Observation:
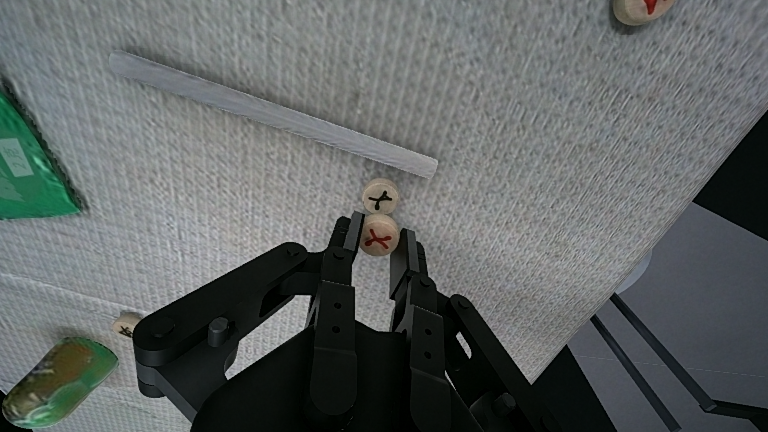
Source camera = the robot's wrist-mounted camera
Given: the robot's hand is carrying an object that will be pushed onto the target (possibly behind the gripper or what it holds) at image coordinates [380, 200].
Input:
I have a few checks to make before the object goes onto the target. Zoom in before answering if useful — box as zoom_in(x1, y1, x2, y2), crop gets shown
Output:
zoom_in(330, 180, 430, 280)
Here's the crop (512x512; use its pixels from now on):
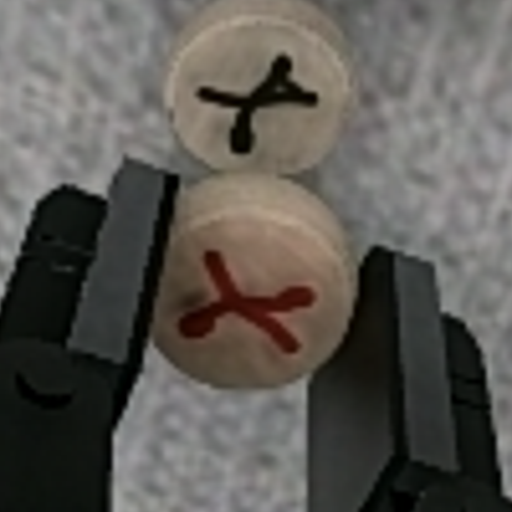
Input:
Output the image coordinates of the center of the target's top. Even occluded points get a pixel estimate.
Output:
(258, 104)
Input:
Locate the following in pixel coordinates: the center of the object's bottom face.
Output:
(247, 259)
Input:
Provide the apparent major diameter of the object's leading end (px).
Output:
203 px
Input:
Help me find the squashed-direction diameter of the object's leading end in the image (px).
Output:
178 px
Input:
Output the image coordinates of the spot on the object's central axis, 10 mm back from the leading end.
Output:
(245, 302)
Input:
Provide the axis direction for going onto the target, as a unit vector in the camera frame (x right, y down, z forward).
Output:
[0.03, -0.50, 0.86]
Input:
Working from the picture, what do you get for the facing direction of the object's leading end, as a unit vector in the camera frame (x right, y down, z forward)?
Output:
[0.00, -0.43, 0.90]
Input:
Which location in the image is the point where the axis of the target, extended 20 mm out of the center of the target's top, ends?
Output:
(251, 183)
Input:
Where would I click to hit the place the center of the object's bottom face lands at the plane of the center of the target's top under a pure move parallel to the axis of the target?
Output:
(256, 162)
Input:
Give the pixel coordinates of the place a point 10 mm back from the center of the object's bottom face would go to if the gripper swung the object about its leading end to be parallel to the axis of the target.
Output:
(243, 308)
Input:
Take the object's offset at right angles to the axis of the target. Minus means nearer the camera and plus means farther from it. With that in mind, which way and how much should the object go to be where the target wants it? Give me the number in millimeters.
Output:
-8.5 mm
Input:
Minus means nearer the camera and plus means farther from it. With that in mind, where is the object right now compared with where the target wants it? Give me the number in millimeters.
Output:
+8.5 mm
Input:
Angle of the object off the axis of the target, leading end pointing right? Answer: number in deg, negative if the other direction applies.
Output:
-1
